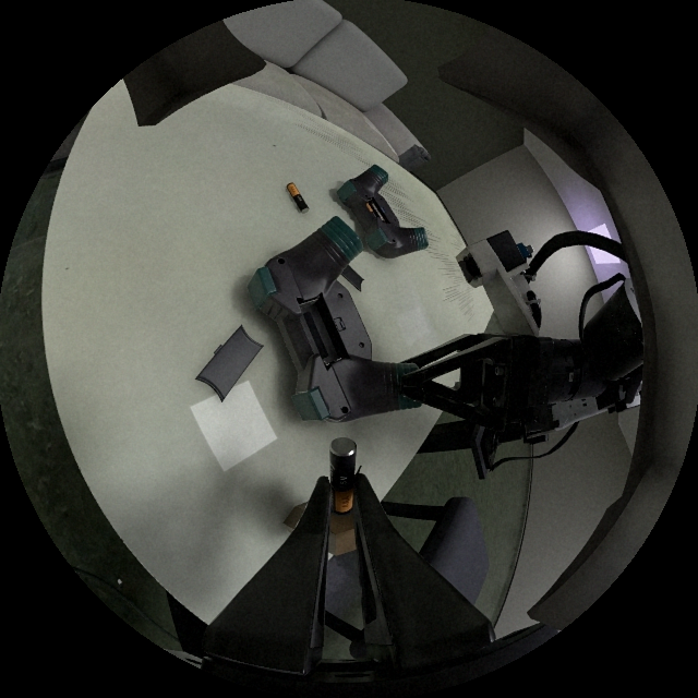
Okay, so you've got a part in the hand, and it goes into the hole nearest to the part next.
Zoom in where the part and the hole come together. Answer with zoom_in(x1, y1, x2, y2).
zoom_in(280, 440, 390, 550)
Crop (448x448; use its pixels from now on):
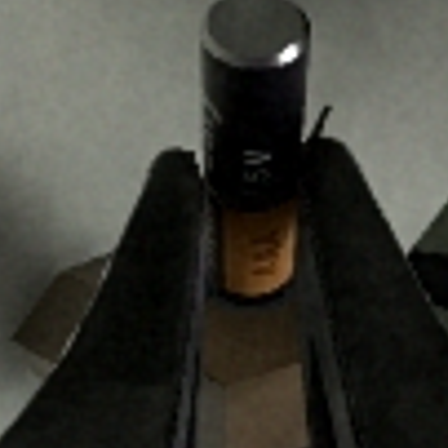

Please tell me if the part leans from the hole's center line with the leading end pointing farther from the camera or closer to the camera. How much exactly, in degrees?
0.2° farther

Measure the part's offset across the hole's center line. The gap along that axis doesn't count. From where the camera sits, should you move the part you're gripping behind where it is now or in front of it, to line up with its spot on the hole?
Behind

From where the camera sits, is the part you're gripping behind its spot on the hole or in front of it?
In front

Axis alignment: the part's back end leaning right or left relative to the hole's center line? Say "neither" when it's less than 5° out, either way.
neither
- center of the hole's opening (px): [250, 270]
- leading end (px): [249, 274]
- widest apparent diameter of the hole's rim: 89 px
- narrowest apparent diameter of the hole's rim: 70 px
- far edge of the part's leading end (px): [251, 242]
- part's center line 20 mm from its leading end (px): [251, 181]
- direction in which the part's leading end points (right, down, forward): [-0.03, 0.93, 0.37]
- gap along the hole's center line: 1.4 mm
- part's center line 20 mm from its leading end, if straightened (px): [253, 180]
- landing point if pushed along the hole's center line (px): [249, 280]
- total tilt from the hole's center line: 0.6°
